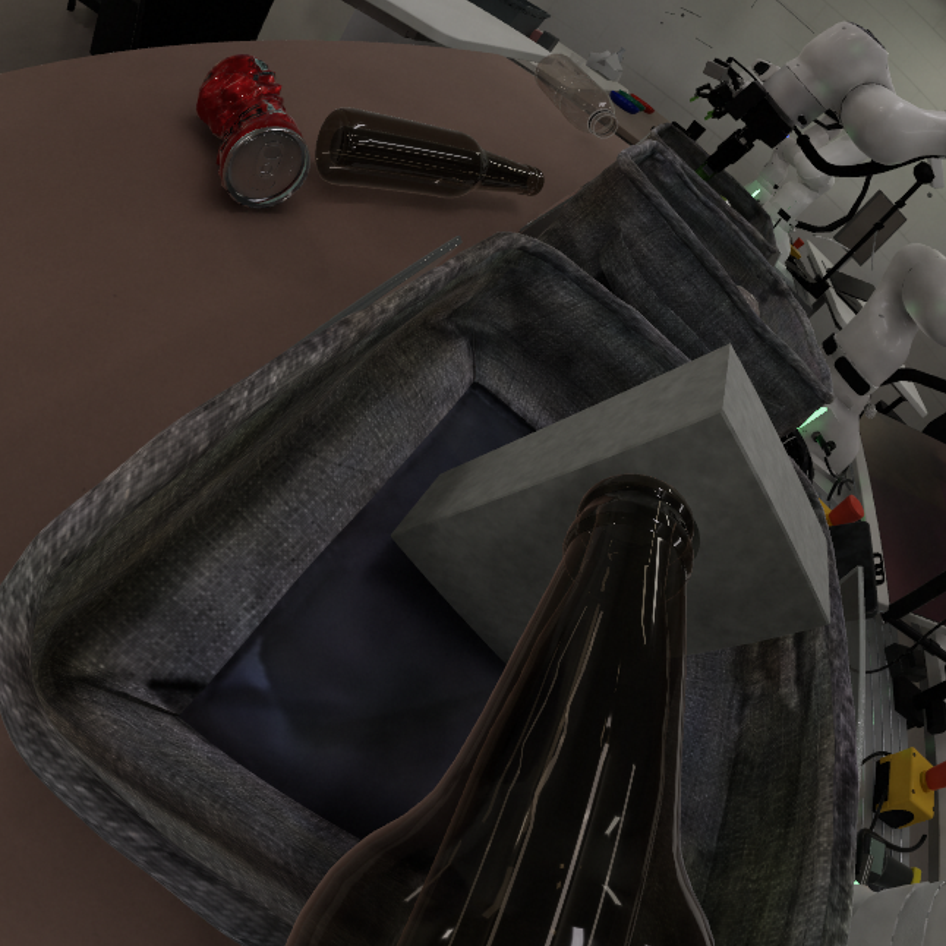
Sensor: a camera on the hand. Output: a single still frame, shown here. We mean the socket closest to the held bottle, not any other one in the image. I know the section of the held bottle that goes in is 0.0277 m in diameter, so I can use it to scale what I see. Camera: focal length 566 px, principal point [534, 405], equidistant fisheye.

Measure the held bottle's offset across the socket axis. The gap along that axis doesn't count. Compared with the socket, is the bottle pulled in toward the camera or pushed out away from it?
Pulled in

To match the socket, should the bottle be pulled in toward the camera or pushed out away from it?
Pushed out

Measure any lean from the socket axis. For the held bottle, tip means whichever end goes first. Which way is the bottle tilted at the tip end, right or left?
Left

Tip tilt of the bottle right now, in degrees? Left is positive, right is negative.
+4°
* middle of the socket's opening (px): [635, 535]
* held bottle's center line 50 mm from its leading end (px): [588, 714]
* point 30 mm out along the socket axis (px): [606, 623]
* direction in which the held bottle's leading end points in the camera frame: [0.28, -0.49, 0.82]
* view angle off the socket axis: 44°
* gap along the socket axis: 13 mm
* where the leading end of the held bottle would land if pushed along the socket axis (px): [648, 481]
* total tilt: 4°
